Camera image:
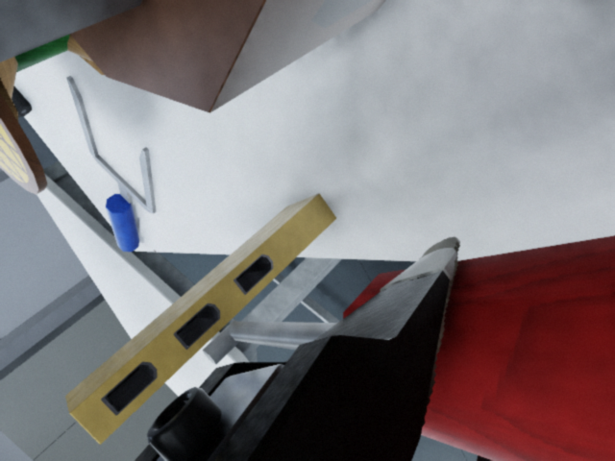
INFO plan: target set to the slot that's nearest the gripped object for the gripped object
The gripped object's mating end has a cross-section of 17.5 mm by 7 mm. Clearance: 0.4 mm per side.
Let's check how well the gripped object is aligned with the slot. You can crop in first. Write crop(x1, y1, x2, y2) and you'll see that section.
crop(130, 240, 340, 450)
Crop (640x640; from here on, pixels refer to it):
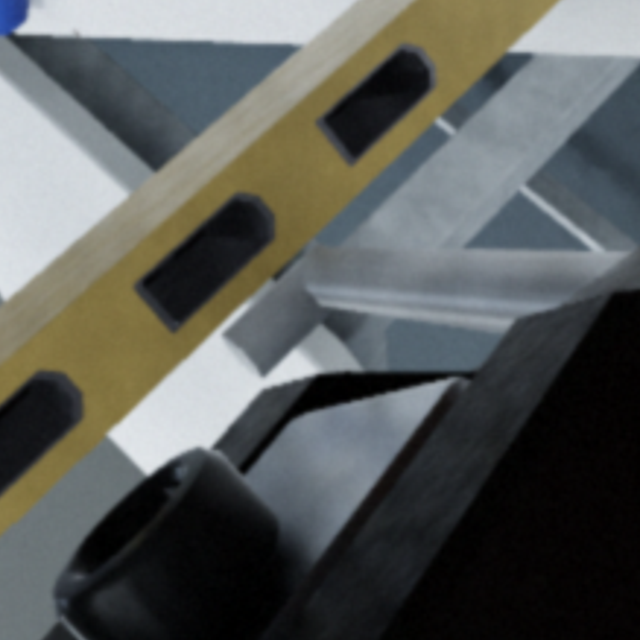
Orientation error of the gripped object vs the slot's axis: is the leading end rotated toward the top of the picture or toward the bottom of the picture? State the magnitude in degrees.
down, 1°
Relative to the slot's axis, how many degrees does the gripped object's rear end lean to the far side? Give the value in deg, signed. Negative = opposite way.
-6
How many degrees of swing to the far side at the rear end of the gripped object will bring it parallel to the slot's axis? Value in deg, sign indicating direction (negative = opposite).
6
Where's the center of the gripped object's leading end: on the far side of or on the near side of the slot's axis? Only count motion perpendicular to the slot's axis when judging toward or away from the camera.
far side
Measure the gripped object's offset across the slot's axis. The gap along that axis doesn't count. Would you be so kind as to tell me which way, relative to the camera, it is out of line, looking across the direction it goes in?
Away from the camera
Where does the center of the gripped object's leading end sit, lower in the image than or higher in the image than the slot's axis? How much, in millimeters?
lower, 4.6 mm
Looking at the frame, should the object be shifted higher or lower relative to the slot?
Higher
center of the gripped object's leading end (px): [287, 305]
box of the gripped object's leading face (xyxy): [221, 248, 343, 370]
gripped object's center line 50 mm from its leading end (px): [427, 328]
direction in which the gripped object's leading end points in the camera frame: [-0.43, 0.18, 0.88]
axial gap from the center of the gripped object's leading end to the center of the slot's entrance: 20.4 mm
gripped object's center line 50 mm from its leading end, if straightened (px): [474, 341]
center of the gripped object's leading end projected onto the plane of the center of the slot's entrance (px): [235, 295]
